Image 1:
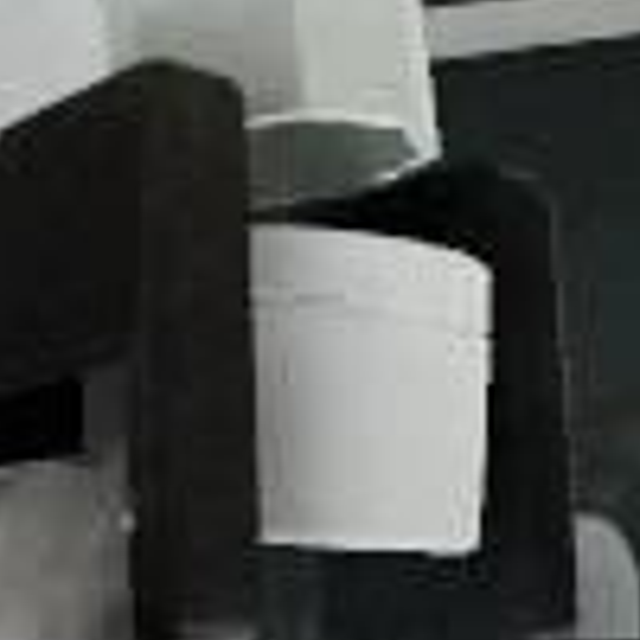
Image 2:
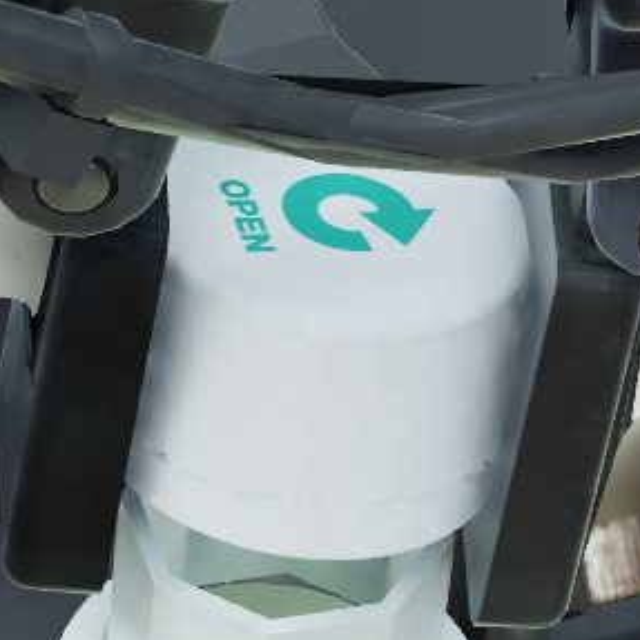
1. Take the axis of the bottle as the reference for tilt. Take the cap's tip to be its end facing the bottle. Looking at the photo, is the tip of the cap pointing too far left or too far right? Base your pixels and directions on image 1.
It's pointing too far right.

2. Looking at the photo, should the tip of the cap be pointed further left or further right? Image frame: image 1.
It should be pointed further left.

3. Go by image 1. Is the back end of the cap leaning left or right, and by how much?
Left, 8°

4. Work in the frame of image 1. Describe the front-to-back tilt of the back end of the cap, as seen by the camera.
Leaning away from the camera

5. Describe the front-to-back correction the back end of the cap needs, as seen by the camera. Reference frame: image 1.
Leaning toward the camera

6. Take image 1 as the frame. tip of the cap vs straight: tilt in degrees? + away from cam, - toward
-2°
